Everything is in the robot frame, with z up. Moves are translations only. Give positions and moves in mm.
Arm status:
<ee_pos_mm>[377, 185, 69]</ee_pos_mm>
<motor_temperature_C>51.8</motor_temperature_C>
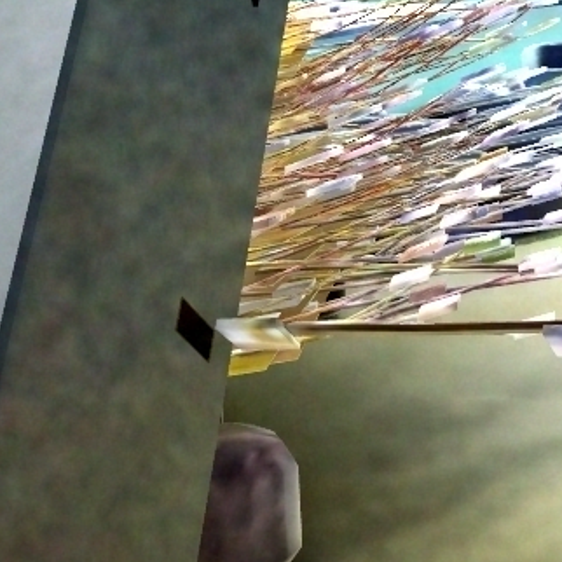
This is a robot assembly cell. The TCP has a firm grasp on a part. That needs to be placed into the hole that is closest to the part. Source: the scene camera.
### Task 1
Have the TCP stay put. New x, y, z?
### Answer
[377, 185, 69]
